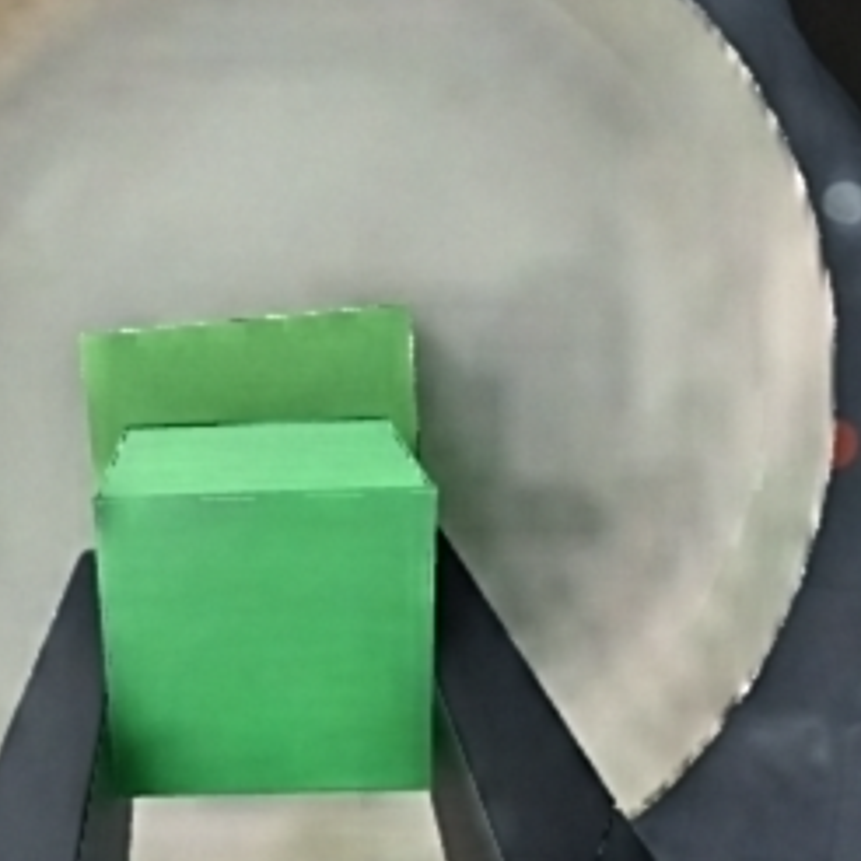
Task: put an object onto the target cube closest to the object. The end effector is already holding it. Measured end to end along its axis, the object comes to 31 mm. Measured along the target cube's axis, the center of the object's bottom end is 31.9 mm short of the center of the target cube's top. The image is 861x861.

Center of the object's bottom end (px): (259, 543)
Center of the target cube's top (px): (256, 483)
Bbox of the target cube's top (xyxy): [79, 302, 432, 654]
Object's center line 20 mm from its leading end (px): (265, 605)
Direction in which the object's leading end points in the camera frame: [0.03, -0.27, 0.96]
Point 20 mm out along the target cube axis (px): (256, 497)
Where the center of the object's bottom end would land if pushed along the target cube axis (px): (258, 511)
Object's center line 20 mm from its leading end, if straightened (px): (259, 573)
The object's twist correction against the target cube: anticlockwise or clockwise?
The twist correction is anticlockwise.
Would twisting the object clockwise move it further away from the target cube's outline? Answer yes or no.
Yes
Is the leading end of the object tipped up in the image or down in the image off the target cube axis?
Up
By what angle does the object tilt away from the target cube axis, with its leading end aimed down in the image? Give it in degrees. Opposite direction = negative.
-9.7
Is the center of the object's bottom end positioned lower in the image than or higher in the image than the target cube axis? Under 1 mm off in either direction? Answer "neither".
Lower
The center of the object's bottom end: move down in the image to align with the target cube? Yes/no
No
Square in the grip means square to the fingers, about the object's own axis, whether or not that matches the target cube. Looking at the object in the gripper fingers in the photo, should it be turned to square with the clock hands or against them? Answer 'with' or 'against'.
against
